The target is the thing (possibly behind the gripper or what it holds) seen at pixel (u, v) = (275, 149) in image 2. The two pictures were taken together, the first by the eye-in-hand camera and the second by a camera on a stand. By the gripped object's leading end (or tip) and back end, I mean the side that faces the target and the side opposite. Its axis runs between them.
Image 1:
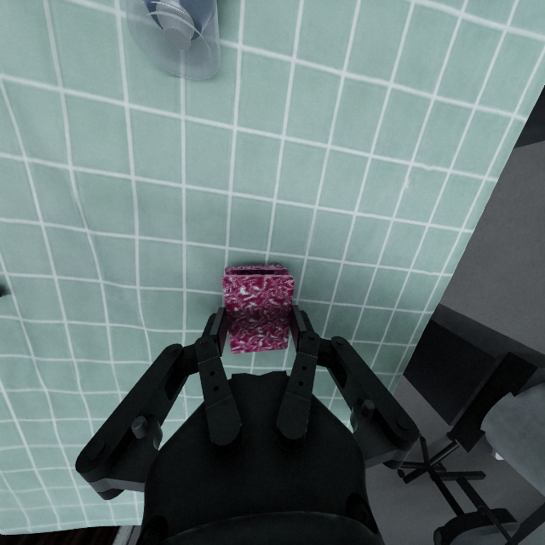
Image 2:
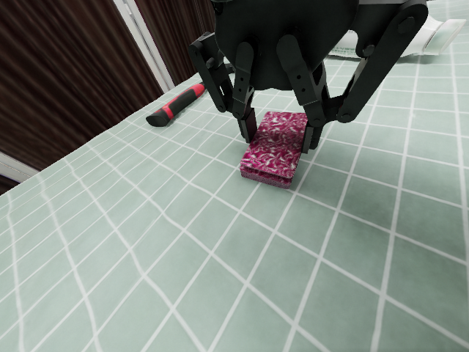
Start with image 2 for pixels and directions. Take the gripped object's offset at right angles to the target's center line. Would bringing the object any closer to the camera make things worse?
No
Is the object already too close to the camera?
No
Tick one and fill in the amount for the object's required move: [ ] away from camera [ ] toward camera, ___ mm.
Toward camera, 2.6 mm
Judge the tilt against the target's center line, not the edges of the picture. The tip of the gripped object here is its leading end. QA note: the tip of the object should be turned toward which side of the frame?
Left
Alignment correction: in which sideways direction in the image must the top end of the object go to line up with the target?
Right
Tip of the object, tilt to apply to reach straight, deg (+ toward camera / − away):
9°
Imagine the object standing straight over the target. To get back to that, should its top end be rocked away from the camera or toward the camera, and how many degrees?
Away from the camera, 9 degrees.
